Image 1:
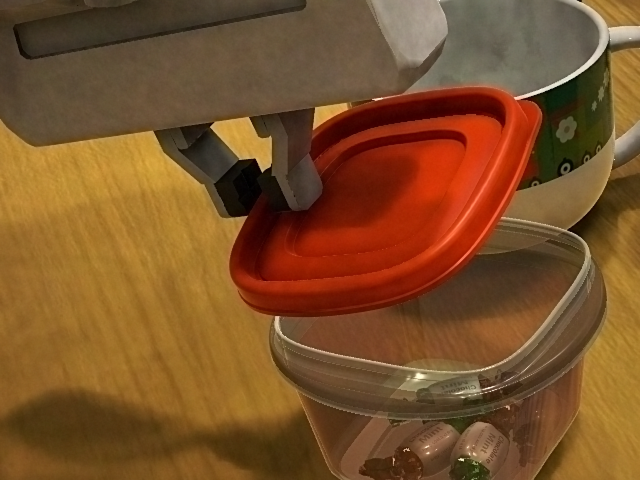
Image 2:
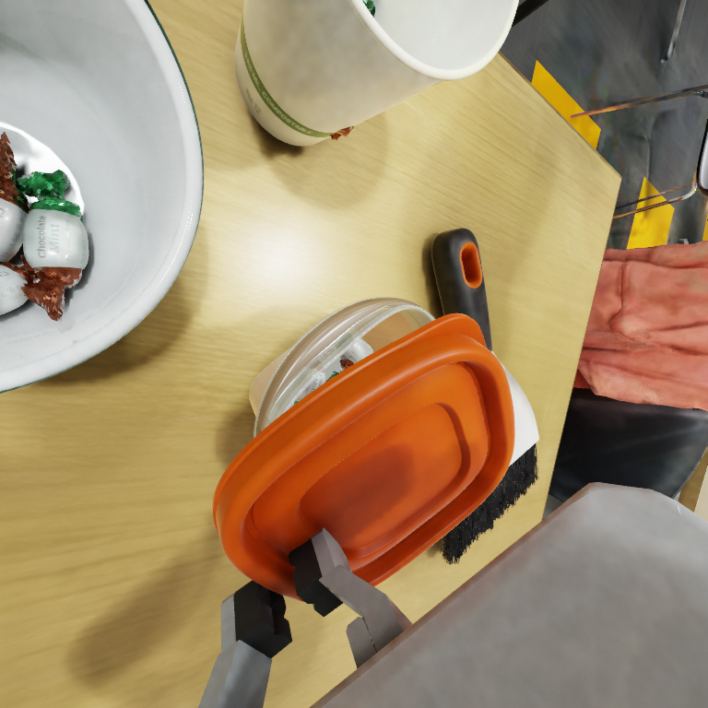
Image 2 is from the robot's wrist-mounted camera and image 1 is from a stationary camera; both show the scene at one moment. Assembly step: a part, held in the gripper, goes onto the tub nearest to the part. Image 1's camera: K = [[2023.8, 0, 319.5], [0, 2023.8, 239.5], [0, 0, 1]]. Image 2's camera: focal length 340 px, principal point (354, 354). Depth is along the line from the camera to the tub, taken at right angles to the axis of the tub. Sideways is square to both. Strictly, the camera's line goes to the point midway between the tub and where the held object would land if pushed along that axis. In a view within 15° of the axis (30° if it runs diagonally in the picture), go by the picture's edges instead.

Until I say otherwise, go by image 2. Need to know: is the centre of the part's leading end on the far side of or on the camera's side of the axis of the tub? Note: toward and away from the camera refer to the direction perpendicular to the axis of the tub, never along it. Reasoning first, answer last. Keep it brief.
Image 2: leading end at (387, 467), tub at (394, 430)
Image 1: leading end at (391, 204), tub at (432, 285)
Let g be the gap along the axis, d the offset away from image 2's camera, and s the offset downward in image 2
s ≈ 15.4 mm
In image 2 it looks 4.1 mm out along the axis: 0.71 g + 0.7 d - 0.04 s = 4.1
In image 1 it looks 32.4 mm out along the axis: 0.85 g - 0.52 d + 0.12 s = 32.4
Solving: g = 24.7 mm, d = -18.3 mm
=> Camera's side
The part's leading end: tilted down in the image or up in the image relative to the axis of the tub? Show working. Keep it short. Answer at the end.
Leading end at (387, 467)
10 mm back along its center line: (400, 487)
If it were straight, that would be at (403, 479)
The difference has a component of 8.4 px down in the image
At about 2.76 px/mm, that's 8.4 / 2.76 = 3.0 mm
Its tail end leans asin(3.0 / 10) = 17° that way, so its leading end points up in the image
=> Up
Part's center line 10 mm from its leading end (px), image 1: (379, 185)
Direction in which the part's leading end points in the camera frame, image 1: [0.47, 0.72, 0.51]
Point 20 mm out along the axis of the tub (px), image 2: (423, 446)
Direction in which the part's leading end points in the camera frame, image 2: [-0.44, -0.48, 0.76]
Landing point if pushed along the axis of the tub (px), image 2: (353, 443)
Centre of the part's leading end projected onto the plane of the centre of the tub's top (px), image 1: (400, 260)
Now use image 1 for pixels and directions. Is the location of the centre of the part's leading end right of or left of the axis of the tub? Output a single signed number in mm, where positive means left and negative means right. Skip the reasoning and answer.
10.8
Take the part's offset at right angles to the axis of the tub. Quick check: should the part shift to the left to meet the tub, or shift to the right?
It should shift to the right.
